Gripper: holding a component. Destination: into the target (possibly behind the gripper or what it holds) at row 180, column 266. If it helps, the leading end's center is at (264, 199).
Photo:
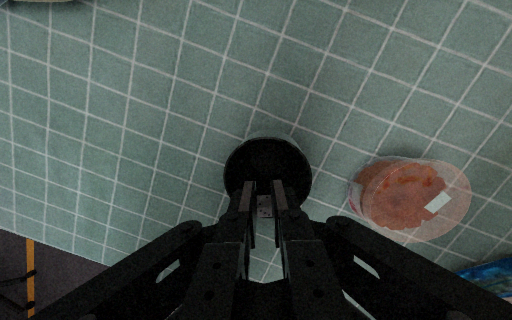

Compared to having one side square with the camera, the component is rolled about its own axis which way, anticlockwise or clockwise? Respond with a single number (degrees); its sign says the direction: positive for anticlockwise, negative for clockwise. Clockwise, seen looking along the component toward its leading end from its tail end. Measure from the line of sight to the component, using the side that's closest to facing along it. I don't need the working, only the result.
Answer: 5
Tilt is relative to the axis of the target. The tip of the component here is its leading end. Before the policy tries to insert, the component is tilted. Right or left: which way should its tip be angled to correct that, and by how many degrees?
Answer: Right, 7 degrees
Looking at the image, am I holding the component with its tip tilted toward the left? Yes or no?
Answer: Yes
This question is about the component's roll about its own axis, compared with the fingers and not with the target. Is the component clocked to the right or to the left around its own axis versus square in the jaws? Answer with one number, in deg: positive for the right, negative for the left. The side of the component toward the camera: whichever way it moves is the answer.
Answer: -4
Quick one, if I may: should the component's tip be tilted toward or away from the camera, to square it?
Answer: Away
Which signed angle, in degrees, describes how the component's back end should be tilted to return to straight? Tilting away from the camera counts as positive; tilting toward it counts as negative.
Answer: -21°
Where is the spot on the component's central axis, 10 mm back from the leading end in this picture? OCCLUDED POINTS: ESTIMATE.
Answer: (264, 211)
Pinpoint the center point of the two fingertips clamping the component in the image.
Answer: (264, 199)
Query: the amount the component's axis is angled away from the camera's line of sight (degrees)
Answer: 51
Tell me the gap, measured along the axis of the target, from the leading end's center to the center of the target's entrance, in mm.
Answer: 33.7
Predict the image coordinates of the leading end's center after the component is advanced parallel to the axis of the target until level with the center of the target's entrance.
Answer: (266, 180)
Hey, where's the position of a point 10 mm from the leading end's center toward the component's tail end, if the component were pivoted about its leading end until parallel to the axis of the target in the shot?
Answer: (263, 207)
